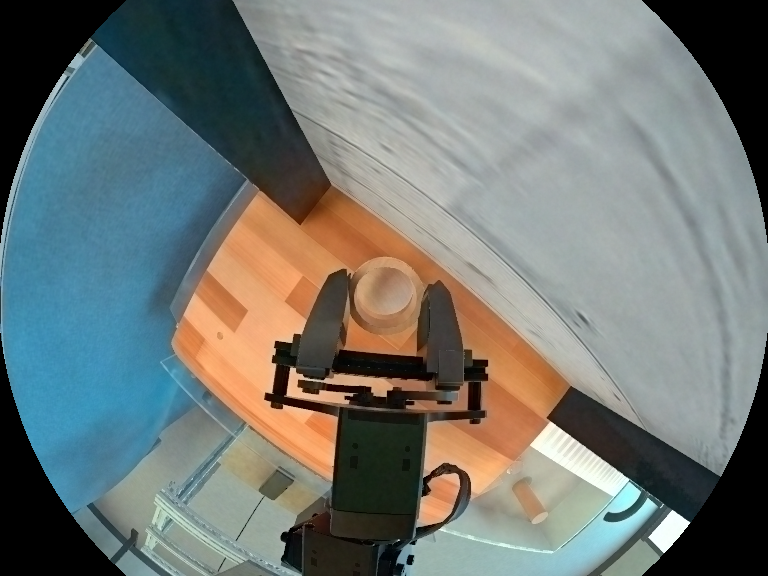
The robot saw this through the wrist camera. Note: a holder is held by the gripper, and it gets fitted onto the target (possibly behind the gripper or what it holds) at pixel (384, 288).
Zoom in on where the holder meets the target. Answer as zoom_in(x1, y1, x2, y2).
zoom_in(320, 240, 420, 340)
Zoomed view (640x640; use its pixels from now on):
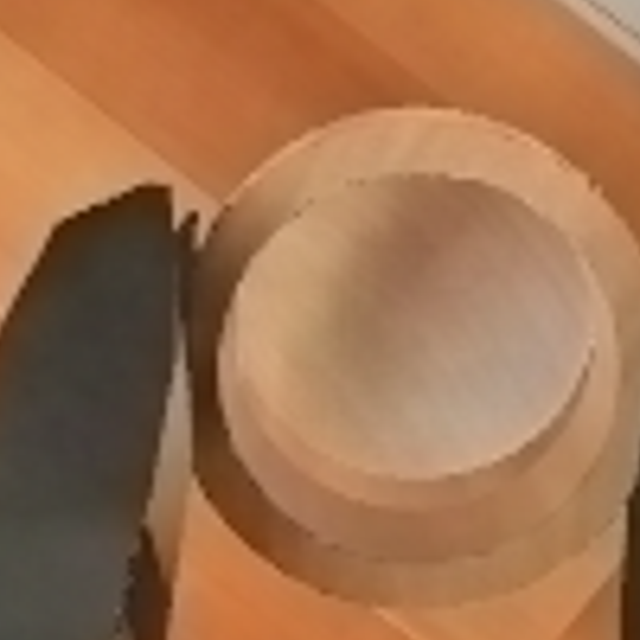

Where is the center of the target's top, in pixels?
(413, 308)

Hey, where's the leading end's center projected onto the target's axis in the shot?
(415, 322)

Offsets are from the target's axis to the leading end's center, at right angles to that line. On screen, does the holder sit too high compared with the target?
No

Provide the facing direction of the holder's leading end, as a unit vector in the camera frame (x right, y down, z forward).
[-0.02, -0.18, 0.98]

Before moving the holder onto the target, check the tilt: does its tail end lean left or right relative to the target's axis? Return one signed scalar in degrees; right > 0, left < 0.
1

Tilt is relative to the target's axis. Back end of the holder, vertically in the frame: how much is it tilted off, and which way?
8°, down

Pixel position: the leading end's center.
(415, 336)

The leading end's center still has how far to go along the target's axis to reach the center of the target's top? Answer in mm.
Can't tell exactly when looking along the axis: roughly 21 to 40 mm. A side view would settle it.

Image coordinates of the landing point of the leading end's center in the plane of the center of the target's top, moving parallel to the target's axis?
(412, 321)
